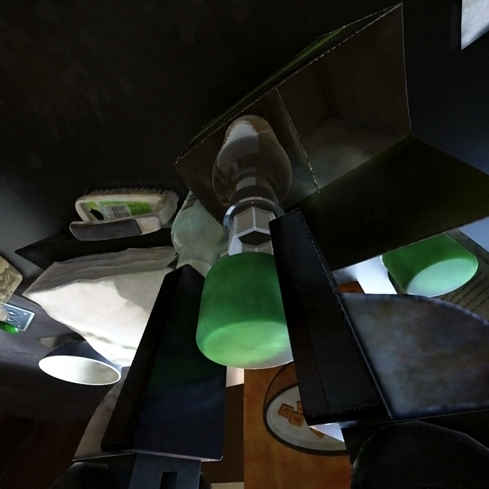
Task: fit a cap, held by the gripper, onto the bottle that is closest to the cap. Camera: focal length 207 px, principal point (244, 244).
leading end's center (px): (251, 285)
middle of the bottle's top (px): (256, 250)
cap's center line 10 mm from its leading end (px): (253, 318)
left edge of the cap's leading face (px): (205, 288)
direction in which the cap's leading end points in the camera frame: [-0.01, -0.63, 0.77]
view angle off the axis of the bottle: 41°
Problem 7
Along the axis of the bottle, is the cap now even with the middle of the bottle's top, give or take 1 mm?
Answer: no
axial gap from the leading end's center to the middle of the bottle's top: 19 mm
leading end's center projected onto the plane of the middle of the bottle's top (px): (249, 243)
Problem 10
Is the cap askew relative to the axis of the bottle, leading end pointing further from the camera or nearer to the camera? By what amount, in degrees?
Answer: 1° nearer
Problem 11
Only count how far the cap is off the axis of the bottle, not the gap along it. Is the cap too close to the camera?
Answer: Yes.
